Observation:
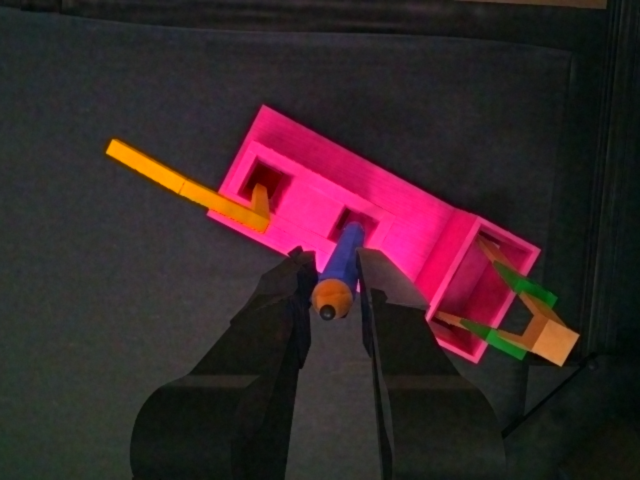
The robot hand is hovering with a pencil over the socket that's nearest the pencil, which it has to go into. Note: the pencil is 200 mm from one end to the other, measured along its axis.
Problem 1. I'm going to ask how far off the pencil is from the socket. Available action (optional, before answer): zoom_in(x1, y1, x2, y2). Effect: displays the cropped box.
zoom_in(290, 180, 390, 280)
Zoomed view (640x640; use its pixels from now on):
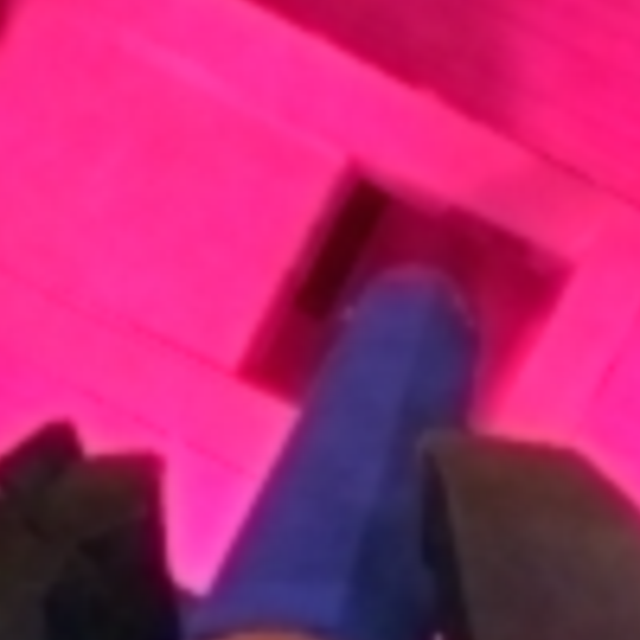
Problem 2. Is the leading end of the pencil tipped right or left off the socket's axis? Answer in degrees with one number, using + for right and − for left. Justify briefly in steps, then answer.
Leading end at (412, 329)
50 mm back along its center line: (390, 395)
If it were straight, that would be at (512, 426)
The difference has a component of 120.7 px left
At about 14.57 px/mm, that's 120.7 / 14.57 = 8.3 mm
Its back end leans asin(8.3 / 50) = 10° that way, so its leading end points right
Answer: 10
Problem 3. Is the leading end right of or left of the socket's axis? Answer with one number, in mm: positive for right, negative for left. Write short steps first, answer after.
Leading end at (412, 329), socket at (404, 321)
Gap along the axis ≈ 5.1 mm
Pushed straight in, it lands at (403, 321)
Its miss has a component of 0.5 px left
Scale that way ≈ 12.31 px/mm
Offset = 0.5 / 12.31 = 0.0 mm
Answer: 0.0
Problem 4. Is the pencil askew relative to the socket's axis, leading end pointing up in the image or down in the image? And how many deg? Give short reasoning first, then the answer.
Leading end at (412, 329)
50 mm back along its center line: (390, 395)
If it were straight, that would be at (512, 426)
The difference has a component of 31.0 px up in the image
At about 14.53 px/mm, that's 31.0 / 14.53 = 2.1 mm
Its back end leans asin(2.1 / 50) = 2° that way, so its leading end points down in the image
Answer: down, 2 degrees
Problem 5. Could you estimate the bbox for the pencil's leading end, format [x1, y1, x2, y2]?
[347, 264, 478, 394]
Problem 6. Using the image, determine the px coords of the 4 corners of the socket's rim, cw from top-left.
(354, 155), (570, 268), (453, 484), (238, 373)
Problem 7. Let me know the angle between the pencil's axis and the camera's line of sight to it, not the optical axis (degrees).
5 degrees
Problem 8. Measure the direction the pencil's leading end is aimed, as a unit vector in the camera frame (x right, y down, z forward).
[0.08, -0.10, 0.99]
